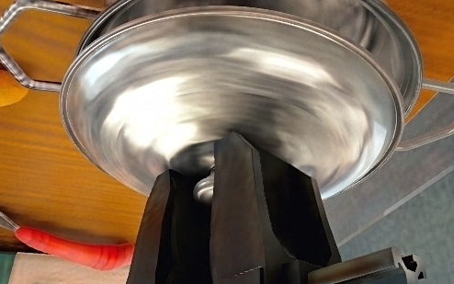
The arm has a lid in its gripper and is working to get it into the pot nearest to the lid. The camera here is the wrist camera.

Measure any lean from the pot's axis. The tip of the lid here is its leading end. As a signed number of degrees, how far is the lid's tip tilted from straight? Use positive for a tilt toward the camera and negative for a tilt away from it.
-2°

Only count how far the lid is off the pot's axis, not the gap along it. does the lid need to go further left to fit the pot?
no

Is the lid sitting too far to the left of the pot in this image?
Yes

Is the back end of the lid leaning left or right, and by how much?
Left, 2°
